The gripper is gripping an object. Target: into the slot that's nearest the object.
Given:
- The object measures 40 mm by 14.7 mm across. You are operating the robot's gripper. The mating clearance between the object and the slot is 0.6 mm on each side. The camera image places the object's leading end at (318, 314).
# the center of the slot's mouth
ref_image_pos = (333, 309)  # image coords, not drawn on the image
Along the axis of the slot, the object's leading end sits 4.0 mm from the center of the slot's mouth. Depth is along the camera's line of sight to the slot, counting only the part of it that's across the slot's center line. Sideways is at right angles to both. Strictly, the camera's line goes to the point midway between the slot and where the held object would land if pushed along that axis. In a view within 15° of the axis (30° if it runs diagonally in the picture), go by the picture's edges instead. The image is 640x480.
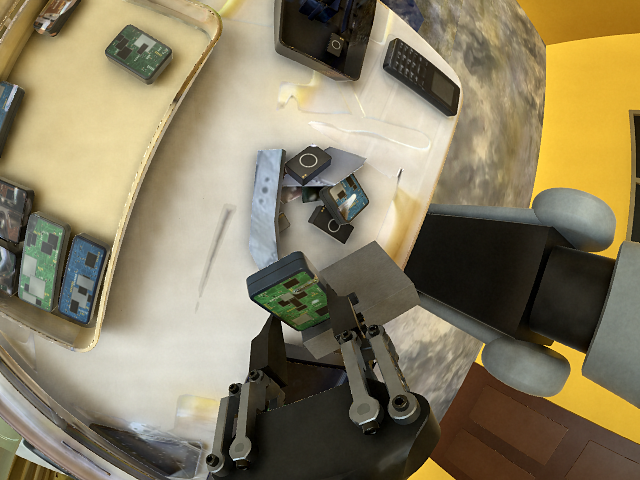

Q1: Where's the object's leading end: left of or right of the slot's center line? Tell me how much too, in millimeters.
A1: 11.7 mm left

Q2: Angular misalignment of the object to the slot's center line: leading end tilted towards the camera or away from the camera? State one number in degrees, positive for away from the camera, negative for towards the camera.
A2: 26

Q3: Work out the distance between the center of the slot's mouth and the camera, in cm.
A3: 22.8 cm

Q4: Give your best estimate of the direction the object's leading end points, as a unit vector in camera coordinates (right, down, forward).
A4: [0.37, 0.54, 0.76]

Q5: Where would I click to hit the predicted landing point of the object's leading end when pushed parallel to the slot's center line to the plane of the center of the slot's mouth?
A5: (321, 318)

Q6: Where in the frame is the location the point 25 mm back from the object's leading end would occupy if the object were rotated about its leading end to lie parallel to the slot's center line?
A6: (302, 291)

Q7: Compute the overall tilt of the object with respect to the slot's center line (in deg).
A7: 26
